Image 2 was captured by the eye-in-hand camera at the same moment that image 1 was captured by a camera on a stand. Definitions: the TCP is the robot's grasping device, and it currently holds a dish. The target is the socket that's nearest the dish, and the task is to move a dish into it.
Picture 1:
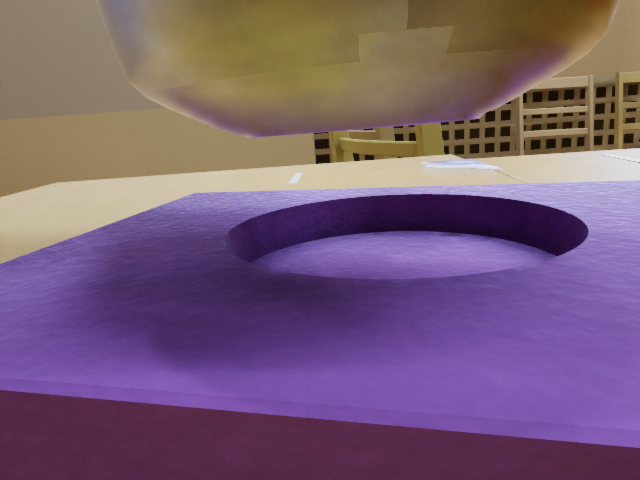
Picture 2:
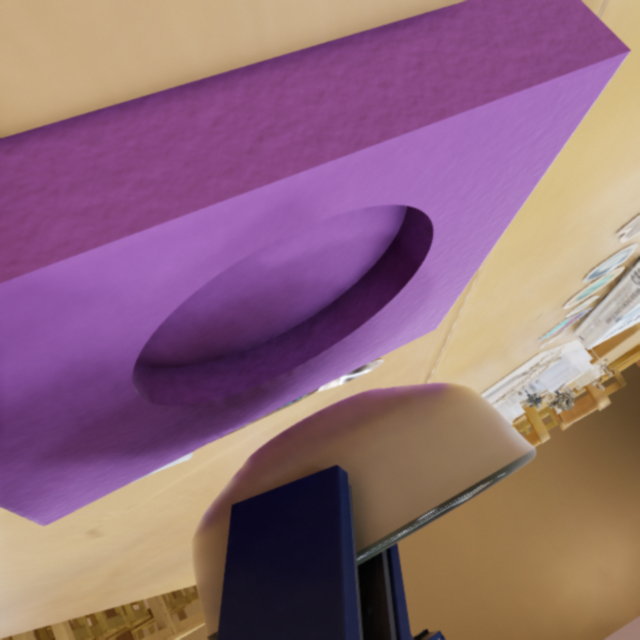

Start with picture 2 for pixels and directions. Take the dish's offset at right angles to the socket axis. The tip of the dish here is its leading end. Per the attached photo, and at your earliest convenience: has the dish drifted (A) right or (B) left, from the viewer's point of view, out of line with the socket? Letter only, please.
B
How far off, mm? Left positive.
9.7 mm
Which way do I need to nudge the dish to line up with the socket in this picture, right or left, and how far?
Right, 9.7 mm
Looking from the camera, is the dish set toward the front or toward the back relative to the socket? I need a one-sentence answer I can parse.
It is set toward the back.
